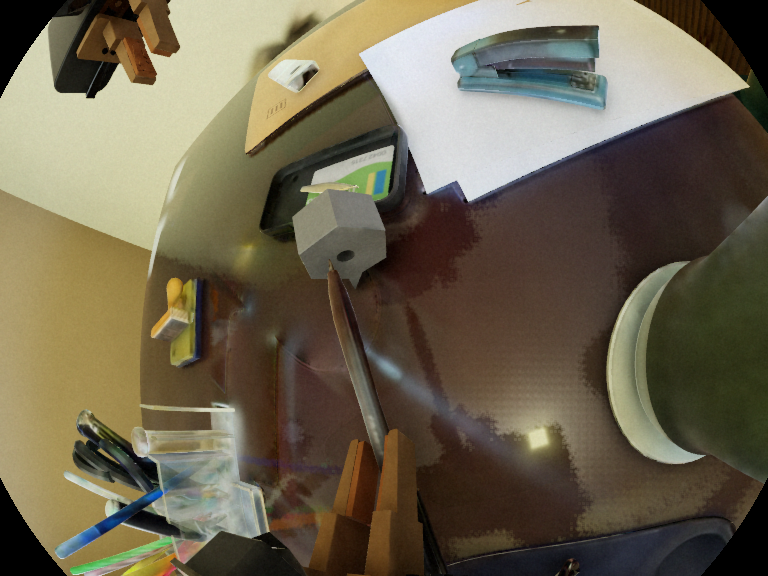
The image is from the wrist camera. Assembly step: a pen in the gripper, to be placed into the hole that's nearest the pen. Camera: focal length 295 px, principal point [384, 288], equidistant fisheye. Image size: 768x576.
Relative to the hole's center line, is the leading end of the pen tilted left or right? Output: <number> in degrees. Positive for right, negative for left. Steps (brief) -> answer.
Leading end at [329, 259]
50 mm back along its center line: [353, 349]
If it were straight, that would be at [353, 349]
The difference has a component of 0.4 px right
At about 2.2 px/mm, that's 0.4 / 2.2 = 0.2 mm
Its rear end leans asin(0.2 / 50) = 0° that way
=> 0
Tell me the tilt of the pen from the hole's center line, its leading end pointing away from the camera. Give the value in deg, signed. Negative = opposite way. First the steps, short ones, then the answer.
Leading end at [329, 259]
50 mm back along its center line: [353, 349]
If it were straight, that would be at [353, 349]
The difference has a component of 0.7 px away from the camera
At about 0.61 px/mm, that's 0.7 / 0.61 = 1.1 mm
Its rear end leans asin(1.1 / 50) = 1° that way, so its leading end points toward the camera
=> -1
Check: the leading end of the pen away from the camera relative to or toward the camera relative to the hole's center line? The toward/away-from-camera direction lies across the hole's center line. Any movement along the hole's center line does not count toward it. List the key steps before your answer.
Leading end at [329, 259], hole at [345, 256]
Gap along the axis ≈ 2.3 mm
Pushed straight in, it lands at [328, 256]
Its miss has a component of 4.6 px toward the camera
Scale that way ≈ 1.05 px/mm
Offset = 4.6 / 1.05 = 4.4 mm
=> toward
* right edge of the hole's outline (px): [354, 253]
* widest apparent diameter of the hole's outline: 19 px
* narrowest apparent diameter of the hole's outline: 10 px
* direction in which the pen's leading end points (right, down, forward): [-0.30, -0.86, 0.41]
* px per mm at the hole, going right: 1.8
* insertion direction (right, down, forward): [-0.30, -0.85, 0.43]
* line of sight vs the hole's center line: 56°
